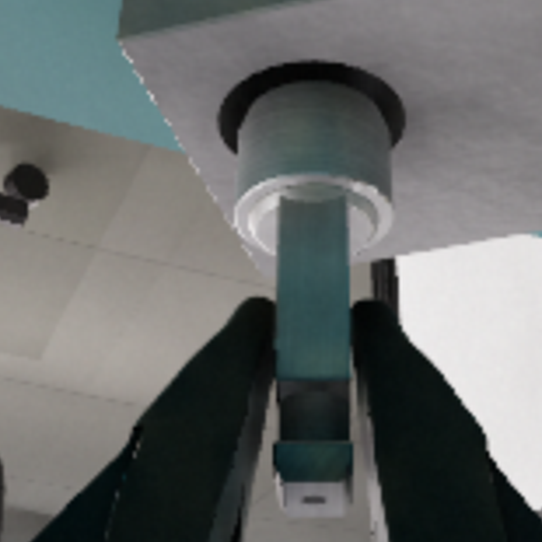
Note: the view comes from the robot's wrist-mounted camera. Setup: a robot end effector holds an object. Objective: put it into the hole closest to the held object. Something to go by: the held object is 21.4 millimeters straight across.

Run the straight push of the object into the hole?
Yes. It's lined up and straight, so push it straight in.
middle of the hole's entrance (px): (311,123)
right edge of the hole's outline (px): (405,121)
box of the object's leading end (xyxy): [242, 77, 385, 165]
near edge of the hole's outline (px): (310,60)
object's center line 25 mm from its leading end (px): (313,274)
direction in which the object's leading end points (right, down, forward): [-0.01, -0.76, 0.65]
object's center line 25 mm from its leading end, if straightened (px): (316,273)
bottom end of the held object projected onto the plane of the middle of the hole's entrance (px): (313,122)
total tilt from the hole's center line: 1°
